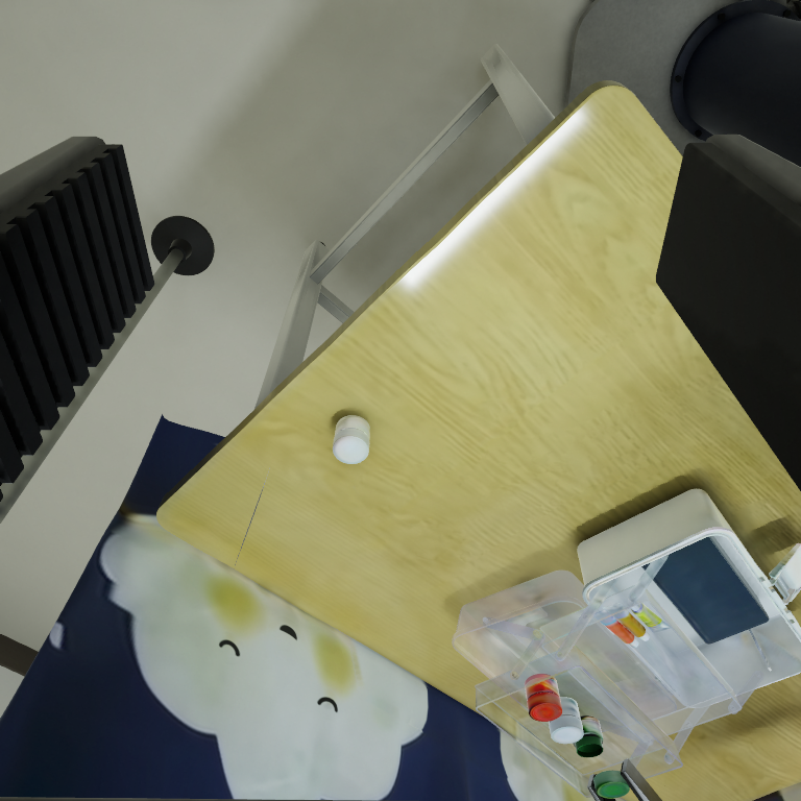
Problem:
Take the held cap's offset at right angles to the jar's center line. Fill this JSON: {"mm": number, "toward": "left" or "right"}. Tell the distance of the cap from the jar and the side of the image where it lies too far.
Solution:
{"mm": 13.9, "toward": "right"}

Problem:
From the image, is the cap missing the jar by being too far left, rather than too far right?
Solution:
No
